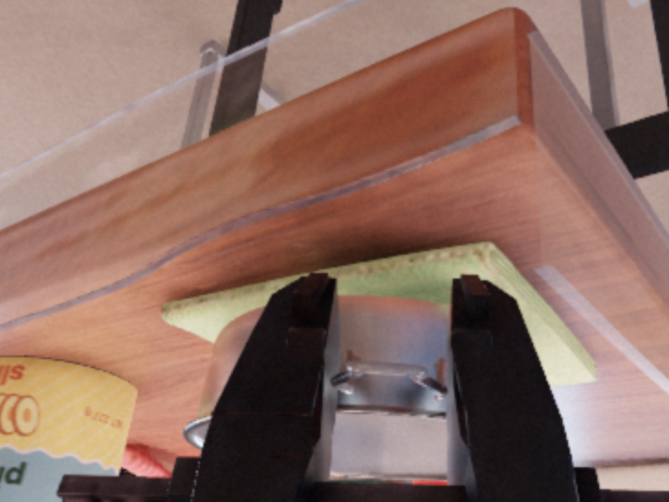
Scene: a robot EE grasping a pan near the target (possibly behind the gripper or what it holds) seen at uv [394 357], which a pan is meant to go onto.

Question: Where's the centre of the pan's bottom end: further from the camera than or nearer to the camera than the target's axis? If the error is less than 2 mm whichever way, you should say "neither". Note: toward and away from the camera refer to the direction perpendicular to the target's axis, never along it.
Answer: nearer

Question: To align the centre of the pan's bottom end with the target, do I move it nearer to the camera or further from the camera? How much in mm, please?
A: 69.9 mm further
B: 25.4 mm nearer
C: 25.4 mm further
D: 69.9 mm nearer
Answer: C

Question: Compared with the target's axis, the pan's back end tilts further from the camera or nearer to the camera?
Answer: further

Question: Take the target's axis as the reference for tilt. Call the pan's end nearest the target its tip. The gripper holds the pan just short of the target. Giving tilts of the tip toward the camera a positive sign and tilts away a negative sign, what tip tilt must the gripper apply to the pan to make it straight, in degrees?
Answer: -2°

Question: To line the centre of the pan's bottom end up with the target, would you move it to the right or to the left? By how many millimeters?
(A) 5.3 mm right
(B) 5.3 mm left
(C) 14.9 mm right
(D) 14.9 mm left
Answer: A

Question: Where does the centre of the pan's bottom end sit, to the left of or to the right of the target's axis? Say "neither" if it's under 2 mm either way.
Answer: left
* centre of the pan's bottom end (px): (377, 349)
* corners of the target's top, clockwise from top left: (156, 322), (493, 261), (603, 387), (339, 410)
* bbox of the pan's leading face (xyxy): [222, 291, 533, 388]
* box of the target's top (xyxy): [156, 261, 603, 410]
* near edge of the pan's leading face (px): (379, 290)
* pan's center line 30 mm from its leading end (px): (372, 456)
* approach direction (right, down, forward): [0.06, -0.88, 0.47]
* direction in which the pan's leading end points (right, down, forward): [0.05, -0.89, 0.44]
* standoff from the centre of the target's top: 6.6 mm
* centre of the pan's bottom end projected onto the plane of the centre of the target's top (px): (379, 327)
